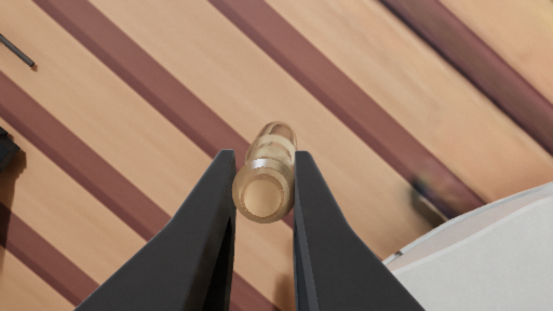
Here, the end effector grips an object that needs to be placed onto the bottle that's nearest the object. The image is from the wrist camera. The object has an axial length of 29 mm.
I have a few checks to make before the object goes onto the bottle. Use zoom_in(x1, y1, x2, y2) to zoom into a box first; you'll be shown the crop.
zoom_in(190, 100, 350, 260)
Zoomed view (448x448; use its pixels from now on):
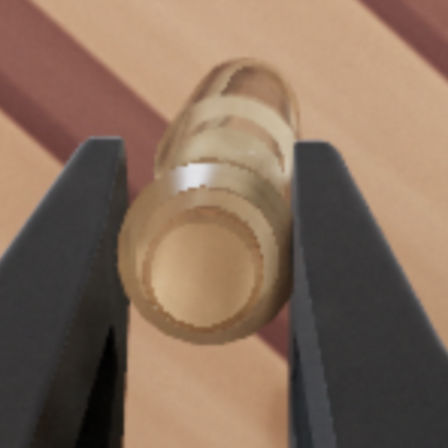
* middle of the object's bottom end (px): (212, 240)
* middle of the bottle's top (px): (224, 188)
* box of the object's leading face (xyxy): [130, 158, 294, 322]
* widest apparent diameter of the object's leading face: 166 px
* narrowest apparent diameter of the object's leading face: 163 px
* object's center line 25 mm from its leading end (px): (203, 268)
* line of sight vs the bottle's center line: 9°
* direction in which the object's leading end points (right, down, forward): [0.01, -0.02, 1.00]

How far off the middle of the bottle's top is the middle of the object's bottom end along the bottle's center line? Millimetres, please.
Hard to tell when looking along the axis: about 0 to 9 mm. A look from the side would help.
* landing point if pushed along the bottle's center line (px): (214, 234)

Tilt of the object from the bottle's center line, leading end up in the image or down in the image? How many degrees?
down, 6°

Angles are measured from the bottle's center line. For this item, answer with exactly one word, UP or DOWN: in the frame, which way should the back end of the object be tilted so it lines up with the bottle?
DOWN

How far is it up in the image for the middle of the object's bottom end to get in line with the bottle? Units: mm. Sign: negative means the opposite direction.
4.0

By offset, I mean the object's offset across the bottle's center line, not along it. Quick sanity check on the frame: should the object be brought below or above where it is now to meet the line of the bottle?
Above

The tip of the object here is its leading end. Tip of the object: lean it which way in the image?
Right

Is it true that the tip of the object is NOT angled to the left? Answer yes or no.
no
